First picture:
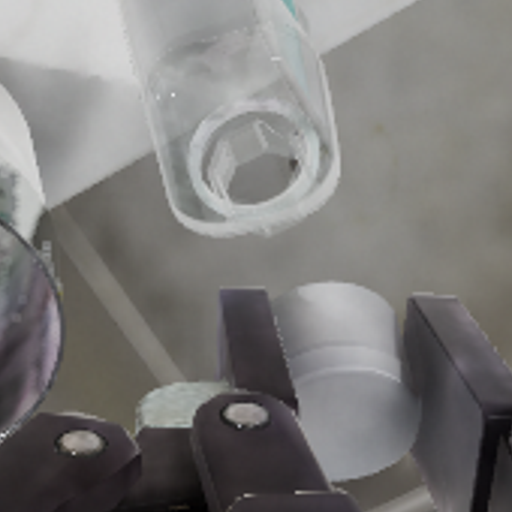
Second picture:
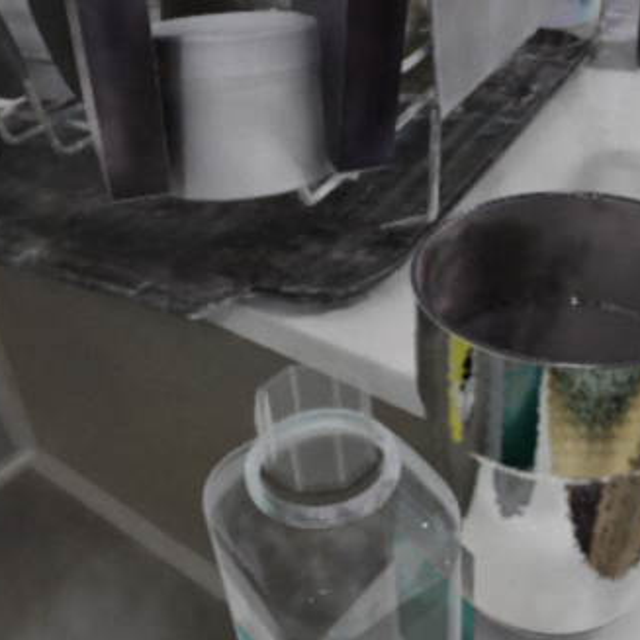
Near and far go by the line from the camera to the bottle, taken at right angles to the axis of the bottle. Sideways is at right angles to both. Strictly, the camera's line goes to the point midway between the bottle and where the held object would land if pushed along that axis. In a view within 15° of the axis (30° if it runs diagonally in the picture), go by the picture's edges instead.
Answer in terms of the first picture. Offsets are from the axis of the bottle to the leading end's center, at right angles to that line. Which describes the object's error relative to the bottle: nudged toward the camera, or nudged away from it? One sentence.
It's nudged away from the camera.
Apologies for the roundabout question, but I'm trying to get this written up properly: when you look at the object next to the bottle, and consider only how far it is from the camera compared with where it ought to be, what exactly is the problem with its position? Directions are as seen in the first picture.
It's too far from the camera
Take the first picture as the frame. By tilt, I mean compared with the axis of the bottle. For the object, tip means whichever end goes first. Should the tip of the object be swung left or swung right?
It should be swung left.
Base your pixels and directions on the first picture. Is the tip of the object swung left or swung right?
It's swung right.
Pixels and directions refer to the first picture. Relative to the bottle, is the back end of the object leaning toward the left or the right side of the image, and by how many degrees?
Toward the left side, 8 degrees
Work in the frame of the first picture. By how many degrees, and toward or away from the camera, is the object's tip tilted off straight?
7 degrees, toward the camera.
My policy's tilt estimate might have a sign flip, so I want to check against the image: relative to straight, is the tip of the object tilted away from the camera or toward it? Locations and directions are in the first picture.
The tip is tilted toward the camera.
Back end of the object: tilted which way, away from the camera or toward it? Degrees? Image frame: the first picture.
Away from the camera, 7°
